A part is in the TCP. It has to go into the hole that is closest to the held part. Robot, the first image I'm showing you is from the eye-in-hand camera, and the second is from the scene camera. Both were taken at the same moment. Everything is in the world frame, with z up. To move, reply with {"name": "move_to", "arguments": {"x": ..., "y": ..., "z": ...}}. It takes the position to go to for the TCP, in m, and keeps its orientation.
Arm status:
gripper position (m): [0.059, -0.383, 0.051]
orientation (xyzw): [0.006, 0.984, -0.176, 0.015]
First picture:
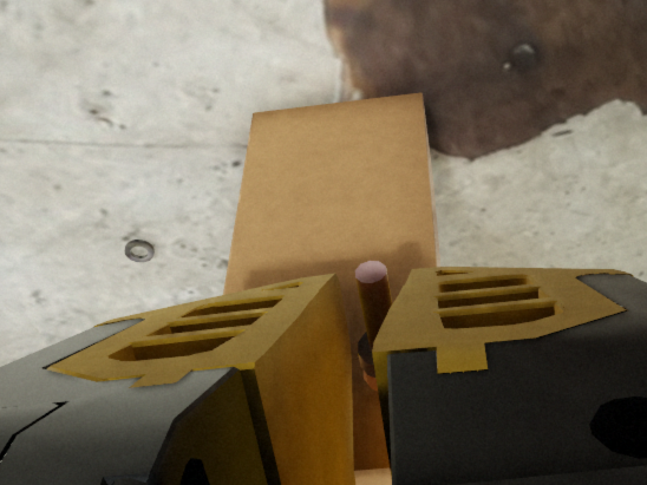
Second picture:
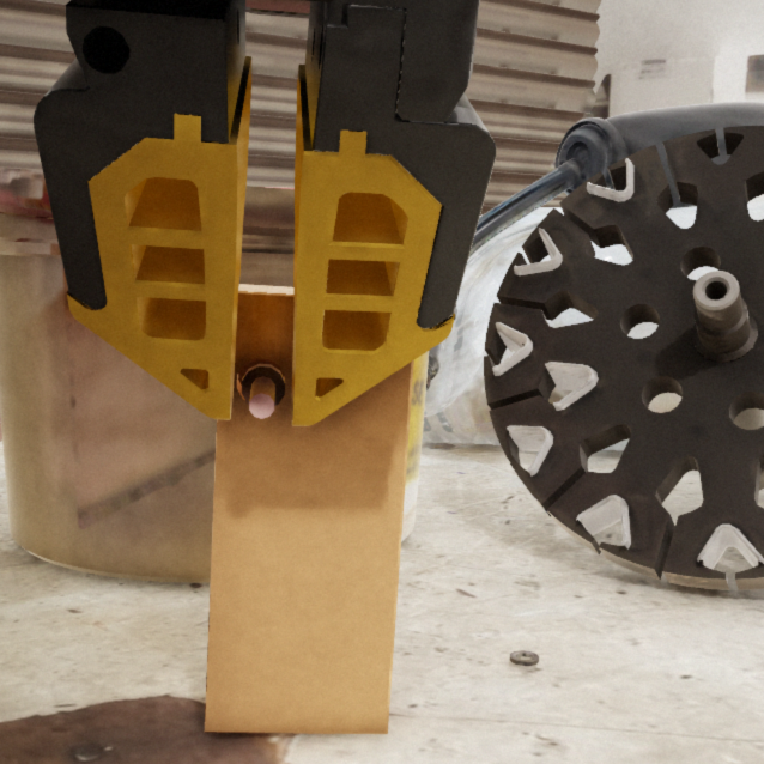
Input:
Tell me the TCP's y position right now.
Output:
-0.383 m
